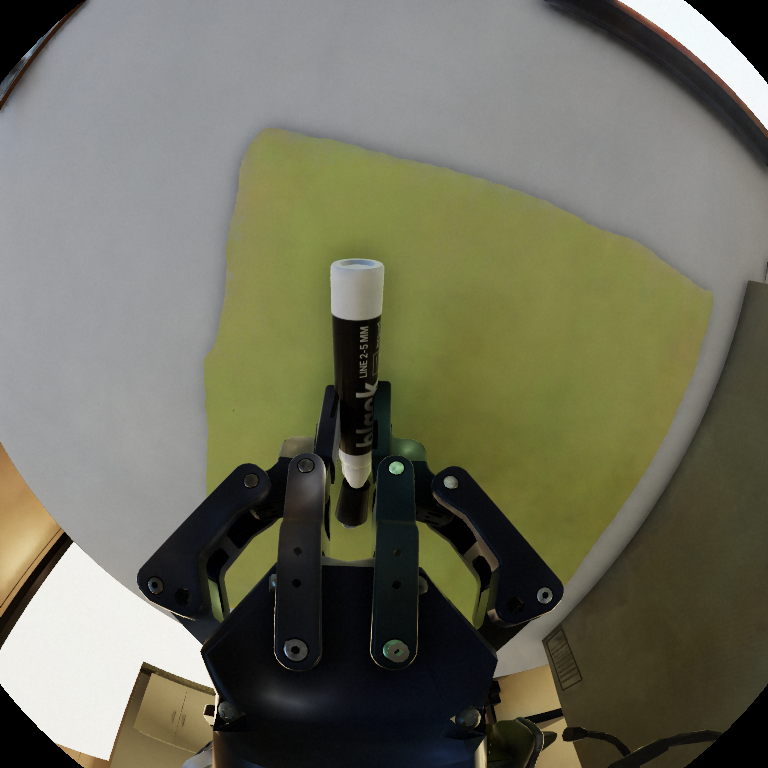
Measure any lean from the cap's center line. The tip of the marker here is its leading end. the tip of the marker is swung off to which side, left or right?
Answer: right
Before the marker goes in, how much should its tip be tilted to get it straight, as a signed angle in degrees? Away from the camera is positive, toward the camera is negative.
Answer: -14°
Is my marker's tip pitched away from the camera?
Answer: Yes.
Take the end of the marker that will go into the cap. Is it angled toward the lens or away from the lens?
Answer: Away from the lens
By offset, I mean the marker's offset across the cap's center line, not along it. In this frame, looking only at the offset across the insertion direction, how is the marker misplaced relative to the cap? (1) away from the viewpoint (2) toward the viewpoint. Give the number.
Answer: 2
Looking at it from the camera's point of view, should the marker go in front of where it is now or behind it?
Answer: behind
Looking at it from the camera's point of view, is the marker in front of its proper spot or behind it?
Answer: front
